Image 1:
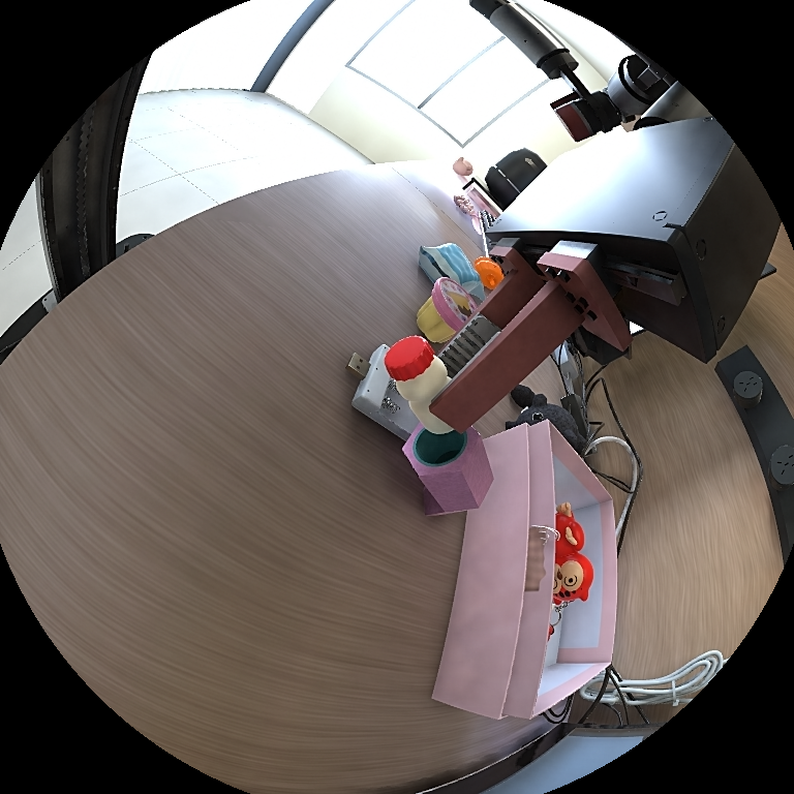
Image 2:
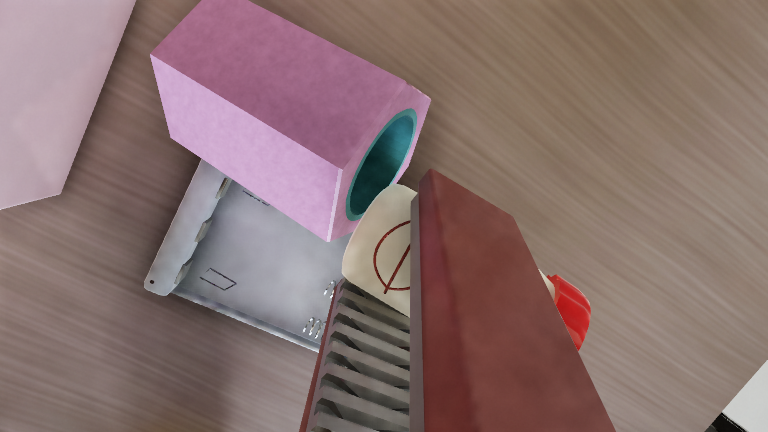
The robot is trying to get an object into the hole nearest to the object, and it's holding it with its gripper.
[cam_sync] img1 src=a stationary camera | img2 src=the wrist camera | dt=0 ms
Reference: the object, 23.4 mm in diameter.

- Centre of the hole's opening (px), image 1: (439, 442)
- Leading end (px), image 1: (445, 416)
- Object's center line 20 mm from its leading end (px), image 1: (429, 390)
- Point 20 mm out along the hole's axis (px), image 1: (426, 416)
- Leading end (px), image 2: (366, 226)
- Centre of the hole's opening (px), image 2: (383, 167)
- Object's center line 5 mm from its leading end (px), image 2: (386, 238)
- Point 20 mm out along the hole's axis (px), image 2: (464, 214)
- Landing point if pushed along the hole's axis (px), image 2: (351, 217)
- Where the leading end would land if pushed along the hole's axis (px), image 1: (447, 421)

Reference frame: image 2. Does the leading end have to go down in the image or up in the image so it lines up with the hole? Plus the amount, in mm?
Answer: 13 mm up

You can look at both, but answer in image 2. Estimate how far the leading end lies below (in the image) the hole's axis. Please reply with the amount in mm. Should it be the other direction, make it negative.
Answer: 13

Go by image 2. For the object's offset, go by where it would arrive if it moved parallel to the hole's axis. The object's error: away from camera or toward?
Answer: Toward the camera.

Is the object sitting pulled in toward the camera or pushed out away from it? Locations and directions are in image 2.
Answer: Pulled in toward the camera, 1 mm.

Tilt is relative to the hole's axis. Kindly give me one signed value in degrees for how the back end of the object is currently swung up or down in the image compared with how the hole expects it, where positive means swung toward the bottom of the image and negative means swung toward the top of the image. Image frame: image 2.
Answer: -2°

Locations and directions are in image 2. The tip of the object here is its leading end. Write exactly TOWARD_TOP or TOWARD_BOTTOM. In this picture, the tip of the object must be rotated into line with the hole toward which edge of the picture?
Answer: TOWARD_TOP

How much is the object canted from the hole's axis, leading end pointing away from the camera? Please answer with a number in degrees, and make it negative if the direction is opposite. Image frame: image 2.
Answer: -5

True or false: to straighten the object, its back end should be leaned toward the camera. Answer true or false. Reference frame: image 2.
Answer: true
